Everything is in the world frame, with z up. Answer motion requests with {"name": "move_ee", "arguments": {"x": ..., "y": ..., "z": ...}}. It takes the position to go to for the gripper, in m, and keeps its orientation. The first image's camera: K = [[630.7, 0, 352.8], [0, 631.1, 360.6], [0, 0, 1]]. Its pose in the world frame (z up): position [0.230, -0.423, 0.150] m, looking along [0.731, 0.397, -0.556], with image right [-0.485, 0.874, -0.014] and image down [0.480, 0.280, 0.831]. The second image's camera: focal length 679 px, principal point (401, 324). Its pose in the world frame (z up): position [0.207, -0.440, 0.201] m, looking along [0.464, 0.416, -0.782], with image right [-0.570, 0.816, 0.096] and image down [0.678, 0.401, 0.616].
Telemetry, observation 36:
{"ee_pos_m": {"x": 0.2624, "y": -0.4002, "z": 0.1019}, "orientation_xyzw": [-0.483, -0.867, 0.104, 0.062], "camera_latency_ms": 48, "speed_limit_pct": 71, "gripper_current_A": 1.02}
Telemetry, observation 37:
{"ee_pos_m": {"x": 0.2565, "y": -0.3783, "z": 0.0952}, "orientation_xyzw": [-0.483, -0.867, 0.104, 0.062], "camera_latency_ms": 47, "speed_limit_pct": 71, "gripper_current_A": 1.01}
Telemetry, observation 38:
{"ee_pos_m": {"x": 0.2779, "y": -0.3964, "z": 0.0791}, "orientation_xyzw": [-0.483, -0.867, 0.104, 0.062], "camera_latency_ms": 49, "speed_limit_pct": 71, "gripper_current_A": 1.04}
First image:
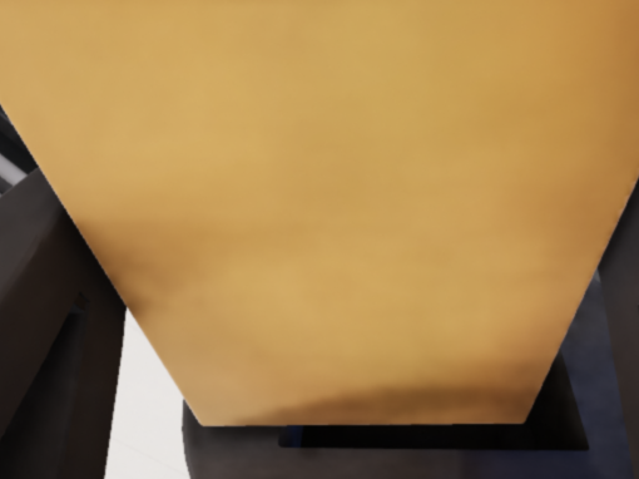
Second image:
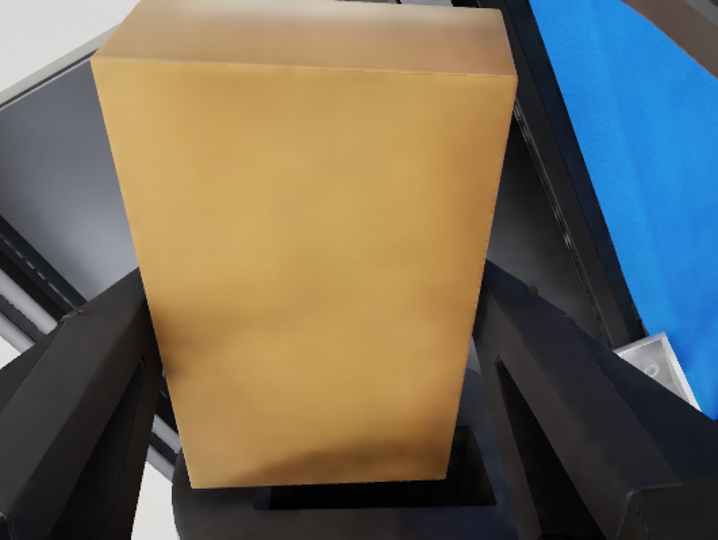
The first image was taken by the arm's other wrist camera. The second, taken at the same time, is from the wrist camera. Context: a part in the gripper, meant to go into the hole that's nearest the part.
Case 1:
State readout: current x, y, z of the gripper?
{"x": 0.2779, "y": -0.3964, "z": 0.0791}
